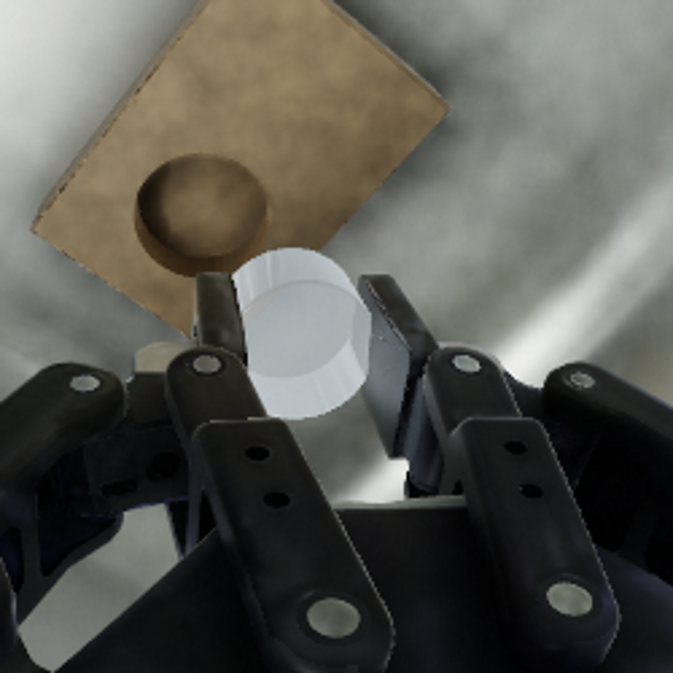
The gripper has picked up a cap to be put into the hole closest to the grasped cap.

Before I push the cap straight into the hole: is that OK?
No. Tilt the cap's rear end 5° left and 7° farther from the camera, pivoting on its leading end. Shift the cap 17 mm left and 14 mm closer to the camera. Then guide it straight in.
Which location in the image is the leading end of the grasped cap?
[287, 315]
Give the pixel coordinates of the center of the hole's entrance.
[202, 217]
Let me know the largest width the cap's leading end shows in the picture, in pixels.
142
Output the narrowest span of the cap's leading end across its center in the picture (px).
127
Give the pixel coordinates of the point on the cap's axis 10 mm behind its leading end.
[295, 335]
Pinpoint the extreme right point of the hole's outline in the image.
[271, 212]
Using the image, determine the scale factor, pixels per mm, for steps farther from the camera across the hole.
4.1
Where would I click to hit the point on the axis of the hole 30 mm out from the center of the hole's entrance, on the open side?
[201, 283]
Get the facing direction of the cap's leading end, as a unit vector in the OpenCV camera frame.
[0.00, -0.32, 0.95]
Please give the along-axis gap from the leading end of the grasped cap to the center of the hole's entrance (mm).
22
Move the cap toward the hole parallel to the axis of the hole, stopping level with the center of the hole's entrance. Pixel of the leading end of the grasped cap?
[280, 266]
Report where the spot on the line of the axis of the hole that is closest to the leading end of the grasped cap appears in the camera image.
[201, 263]
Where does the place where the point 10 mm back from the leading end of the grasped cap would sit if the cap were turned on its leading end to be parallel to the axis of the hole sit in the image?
[291, 341]
